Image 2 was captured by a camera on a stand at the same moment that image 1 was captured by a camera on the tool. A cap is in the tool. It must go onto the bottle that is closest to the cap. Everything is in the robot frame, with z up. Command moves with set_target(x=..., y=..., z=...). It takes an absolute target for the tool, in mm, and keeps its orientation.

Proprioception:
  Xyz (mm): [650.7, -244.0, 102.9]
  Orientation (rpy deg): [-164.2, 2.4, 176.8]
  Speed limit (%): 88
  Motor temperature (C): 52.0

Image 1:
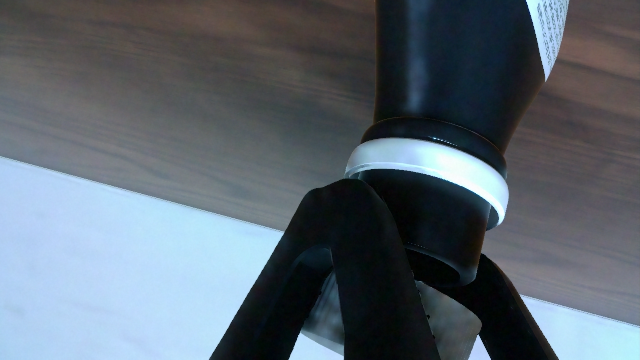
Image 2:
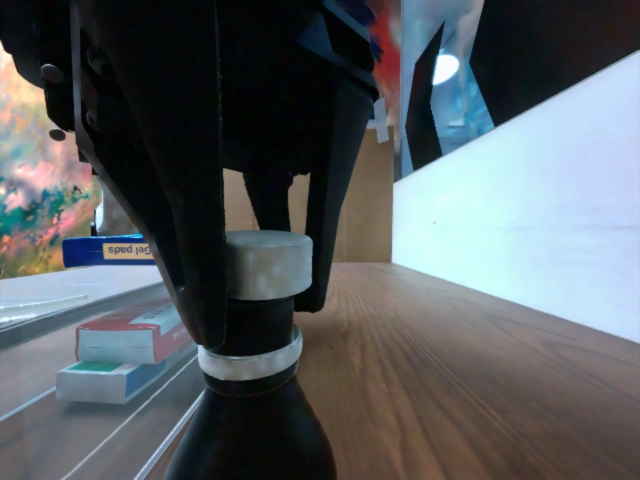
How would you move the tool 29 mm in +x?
set_target(x=679.7, y=-244.0, z=102.9)
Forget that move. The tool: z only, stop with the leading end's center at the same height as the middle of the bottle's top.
set_target(x=650.7, y=-244.0, z=98.5)
